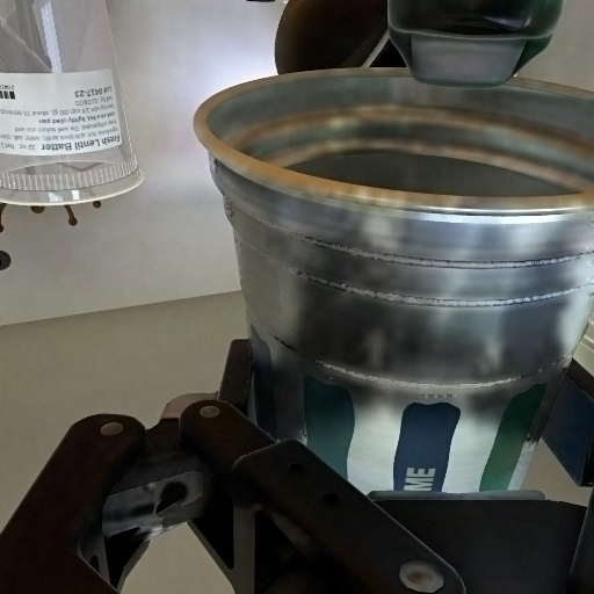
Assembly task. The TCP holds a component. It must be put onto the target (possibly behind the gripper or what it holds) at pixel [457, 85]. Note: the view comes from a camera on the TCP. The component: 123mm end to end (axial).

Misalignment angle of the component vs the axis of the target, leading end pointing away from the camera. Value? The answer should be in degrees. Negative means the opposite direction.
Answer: -4

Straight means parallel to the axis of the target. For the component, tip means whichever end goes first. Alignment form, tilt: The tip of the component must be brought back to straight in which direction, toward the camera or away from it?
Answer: The tip must be brought back 4° away from the camera.

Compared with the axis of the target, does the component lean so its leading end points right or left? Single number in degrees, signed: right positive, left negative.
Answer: +1

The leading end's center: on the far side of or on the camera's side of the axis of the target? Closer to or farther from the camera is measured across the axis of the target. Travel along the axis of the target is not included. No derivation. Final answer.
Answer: Far side

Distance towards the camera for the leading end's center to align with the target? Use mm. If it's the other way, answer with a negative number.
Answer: +3.0
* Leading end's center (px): x=430, y=110
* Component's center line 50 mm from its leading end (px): x=402, y=314
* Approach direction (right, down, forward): [0.02, -0.88, -0.47]
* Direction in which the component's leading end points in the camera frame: [0.02, -0.85, -0.53]
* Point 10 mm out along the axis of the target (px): x=449, y=137
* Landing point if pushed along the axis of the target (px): x=433, y=81
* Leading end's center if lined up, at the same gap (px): x=453, y=114
